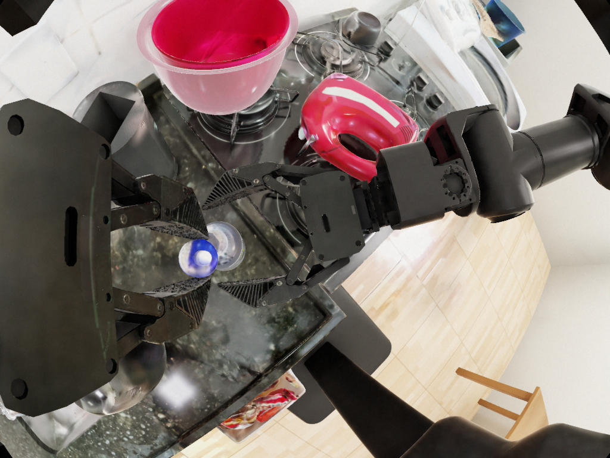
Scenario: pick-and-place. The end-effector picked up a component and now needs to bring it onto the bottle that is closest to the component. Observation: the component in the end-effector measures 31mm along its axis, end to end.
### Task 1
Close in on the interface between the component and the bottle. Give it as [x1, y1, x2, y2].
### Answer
[160, 200, 260, 300]
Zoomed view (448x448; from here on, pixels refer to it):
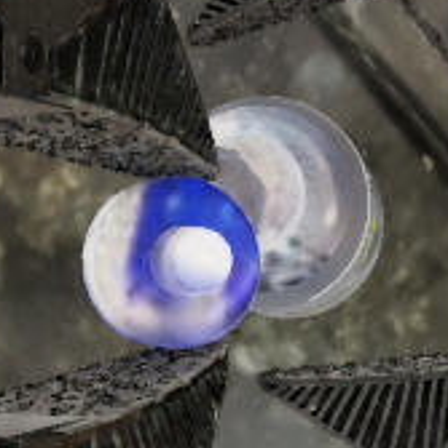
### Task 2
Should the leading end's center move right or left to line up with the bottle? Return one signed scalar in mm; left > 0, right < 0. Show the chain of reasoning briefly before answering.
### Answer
Leading end at (161, 263), bottle at (204, 202)
Gap along the axis ≈ 21.3 mm
Pushed straight on, it lands at (179, 263)
Its miss has a component of 24.6 px left
Scale that way ≈ 4.88 px/mm
Offset = 24.6 / 4.88 = 5.0 mm
Answer: -5.0
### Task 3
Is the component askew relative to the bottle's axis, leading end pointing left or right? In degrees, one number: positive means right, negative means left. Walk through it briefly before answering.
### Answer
Leading end at (161, 263)
30 mm back along its center line: (201, 260)
If it were straight, that would be at (131, 261)
The difference has a component of 67.5 px right
At about 6.18 px/mm, that's 67.5 / 6.18 = 10.9 mm
Its tail end leans asin(10.9 / 30) = 21° that way, so its leading end points left
Answer: -21
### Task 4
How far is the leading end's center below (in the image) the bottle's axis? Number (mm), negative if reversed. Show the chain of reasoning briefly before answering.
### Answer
Leading end at (161, 263), bottle at (204, 202)
Gap along the axis ≈ 21.3 mm
Pushed straight on, it lands at (179, 263)
Its miss has a component of 62.1 px toward the bottom of the picture
Scale that way ≈ 5.02 px/mm
Offset = 62.1 / 5.02 = 12.4 mm
Answer: +12.4
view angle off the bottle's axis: 8°
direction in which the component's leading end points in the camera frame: [-0.59, 0.12, 0.80]
